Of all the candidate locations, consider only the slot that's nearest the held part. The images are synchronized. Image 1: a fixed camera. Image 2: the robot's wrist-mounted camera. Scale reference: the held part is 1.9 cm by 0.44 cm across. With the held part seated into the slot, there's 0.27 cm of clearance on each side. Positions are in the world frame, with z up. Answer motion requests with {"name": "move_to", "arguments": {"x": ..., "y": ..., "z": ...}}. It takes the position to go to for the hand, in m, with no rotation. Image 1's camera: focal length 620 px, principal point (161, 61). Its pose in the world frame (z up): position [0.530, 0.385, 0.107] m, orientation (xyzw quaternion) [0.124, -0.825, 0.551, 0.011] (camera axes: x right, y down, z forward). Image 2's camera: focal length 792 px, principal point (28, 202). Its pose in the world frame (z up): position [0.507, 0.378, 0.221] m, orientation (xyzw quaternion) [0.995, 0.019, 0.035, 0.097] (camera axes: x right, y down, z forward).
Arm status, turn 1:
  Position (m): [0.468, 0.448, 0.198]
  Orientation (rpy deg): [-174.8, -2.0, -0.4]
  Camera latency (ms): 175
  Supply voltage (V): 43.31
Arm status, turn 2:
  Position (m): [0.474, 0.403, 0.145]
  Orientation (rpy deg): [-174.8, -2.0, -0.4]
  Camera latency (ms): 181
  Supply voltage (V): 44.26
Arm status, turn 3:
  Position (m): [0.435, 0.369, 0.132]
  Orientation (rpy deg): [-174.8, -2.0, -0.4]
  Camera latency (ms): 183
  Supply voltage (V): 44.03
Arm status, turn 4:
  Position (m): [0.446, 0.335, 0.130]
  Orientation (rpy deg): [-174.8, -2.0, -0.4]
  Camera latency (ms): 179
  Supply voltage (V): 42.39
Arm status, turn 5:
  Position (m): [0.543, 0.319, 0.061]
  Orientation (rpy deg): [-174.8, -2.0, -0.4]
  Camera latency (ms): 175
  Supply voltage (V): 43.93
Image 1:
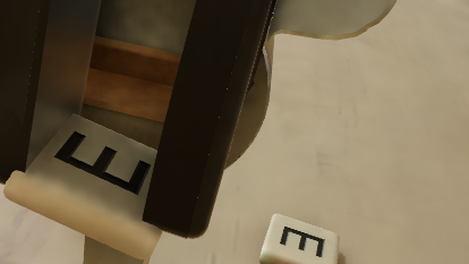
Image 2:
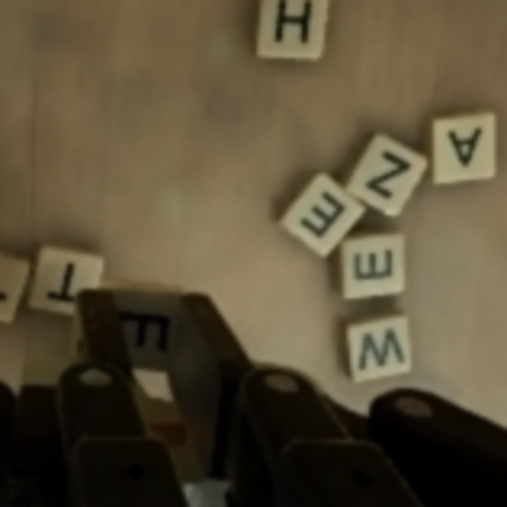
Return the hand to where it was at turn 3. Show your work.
Now at [0.543, 0.319, 0.061]
Move by [-0.108, 0.050, 0.071]
x: 0.543 - 0.108 = 0.435
y: 0.319 + 0.050 = 0.369
z: 0.061 + 0.071 = 0.132
=> {"name": "move_to", "arguments": {"x": 0.435, "y": 0.369, "z": 0.132}}
